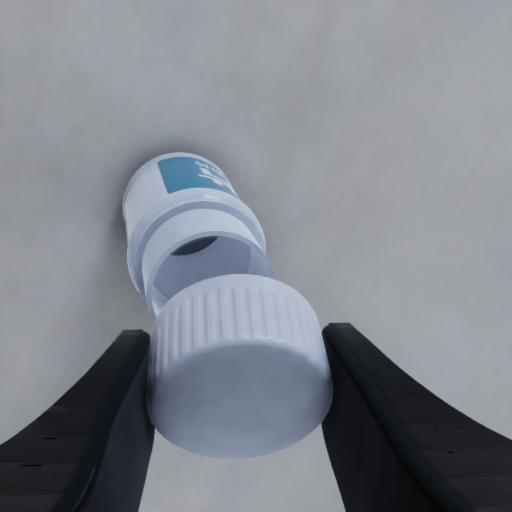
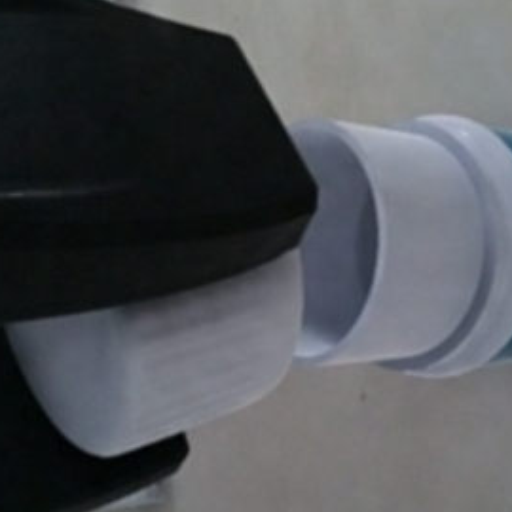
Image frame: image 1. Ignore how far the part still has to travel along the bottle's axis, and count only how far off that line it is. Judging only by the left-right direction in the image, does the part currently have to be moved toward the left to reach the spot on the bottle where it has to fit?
Yes
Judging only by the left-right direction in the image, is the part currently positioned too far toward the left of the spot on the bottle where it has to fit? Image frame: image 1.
No
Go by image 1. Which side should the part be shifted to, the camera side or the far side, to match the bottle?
The camera side, 3.5 mm.
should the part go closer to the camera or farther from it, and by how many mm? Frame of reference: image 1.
closer to the camera, 3.5 mm
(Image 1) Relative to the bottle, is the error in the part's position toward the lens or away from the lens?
Away from the lens
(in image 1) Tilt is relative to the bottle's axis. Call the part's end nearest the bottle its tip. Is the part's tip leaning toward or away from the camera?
It's leaning toward the camera.
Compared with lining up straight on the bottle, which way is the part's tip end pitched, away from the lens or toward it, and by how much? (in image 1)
Toward the lens, 11°
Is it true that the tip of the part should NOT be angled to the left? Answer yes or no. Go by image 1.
no
